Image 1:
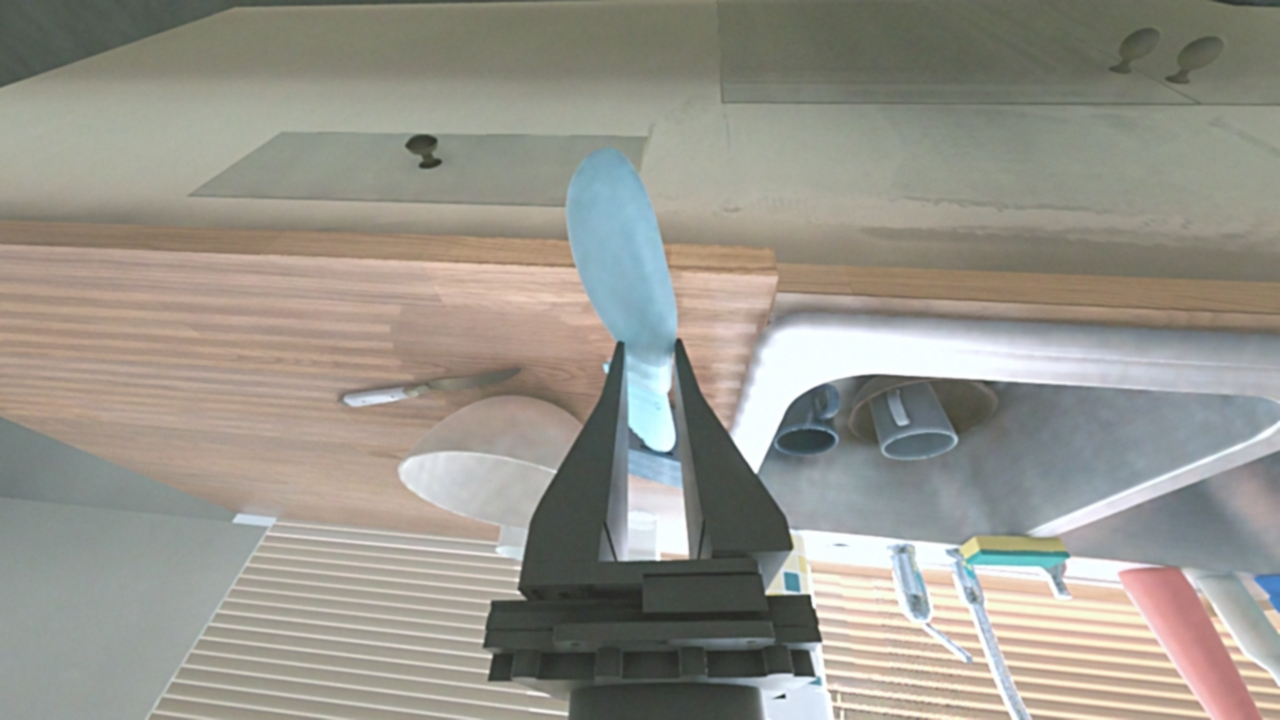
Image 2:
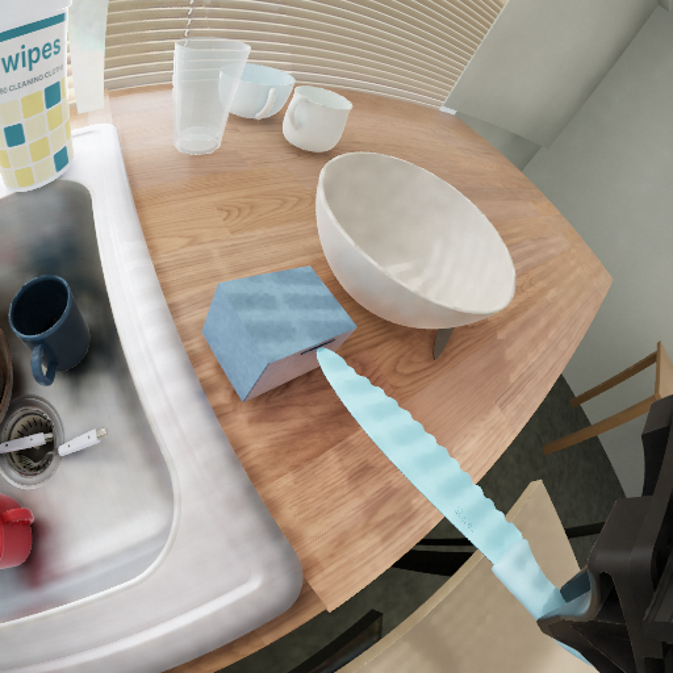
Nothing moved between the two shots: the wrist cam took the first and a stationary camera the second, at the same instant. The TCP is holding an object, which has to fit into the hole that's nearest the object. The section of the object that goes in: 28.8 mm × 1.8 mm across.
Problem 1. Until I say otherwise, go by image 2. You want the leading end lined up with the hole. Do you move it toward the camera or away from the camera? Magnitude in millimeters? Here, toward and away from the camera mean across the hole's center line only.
0.0 mm
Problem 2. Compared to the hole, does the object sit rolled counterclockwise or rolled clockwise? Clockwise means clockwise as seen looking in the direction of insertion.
clockwise
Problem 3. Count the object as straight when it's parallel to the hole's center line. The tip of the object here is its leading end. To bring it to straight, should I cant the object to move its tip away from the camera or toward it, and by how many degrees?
Tip toward the camera, 14°
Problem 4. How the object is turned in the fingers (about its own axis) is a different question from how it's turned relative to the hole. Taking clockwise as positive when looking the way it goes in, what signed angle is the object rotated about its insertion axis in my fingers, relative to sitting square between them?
23°
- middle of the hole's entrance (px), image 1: [656, 450]
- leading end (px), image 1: [656, 449]
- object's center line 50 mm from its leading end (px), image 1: [654, 434]
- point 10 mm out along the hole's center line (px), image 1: [655, 444]
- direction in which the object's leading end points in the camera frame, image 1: [0.07, 0.41, 0.91]
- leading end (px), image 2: [319, 348]
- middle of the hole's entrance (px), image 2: [319, 346]
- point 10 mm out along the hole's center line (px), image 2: [328, 359]
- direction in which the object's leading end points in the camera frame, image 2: [-0.60, -0.66, 0.45]
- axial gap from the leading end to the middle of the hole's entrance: 1.2 mm
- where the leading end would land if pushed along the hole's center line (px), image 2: [318, 346]
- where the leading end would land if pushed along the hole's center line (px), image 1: [656, 450]
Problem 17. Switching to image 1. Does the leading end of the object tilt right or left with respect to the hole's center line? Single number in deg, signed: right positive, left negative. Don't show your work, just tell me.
0
